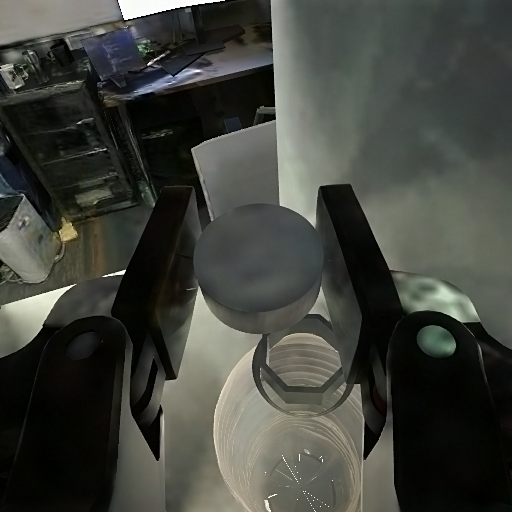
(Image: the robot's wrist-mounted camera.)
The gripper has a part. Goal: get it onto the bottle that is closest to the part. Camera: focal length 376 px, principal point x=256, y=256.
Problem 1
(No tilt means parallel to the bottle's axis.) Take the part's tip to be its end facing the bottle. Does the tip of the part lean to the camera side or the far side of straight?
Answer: It leans to the far side, by 7°.

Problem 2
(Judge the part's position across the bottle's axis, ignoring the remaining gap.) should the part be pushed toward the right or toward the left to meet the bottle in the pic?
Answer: toward the right

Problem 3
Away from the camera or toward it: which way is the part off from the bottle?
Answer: away

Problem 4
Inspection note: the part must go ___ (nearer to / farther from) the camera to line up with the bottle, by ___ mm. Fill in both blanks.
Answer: Nearer to, 10.6 mm

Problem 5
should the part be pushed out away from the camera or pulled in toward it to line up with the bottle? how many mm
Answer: pulled in toward the camera, 10.6 mm
